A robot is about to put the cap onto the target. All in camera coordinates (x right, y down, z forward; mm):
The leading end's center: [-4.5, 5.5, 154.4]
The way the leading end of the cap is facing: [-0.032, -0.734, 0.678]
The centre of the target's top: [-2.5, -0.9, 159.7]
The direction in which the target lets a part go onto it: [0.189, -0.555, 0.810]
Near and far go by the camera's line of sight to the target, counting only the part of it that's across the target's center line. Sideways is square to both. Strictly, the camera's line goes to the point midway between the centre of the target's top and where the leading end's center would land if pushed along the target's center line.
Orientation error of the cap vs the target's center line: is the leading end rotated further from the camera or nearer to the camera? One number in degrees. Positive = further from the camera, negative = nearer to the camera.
-9
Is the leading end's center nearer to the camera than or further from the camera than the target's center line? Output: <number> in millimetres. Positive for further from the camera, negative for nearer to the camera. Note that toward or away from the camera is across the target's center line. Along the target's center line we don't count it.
2
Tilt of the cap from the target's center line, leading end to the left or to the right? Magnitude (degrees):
Left, 16°
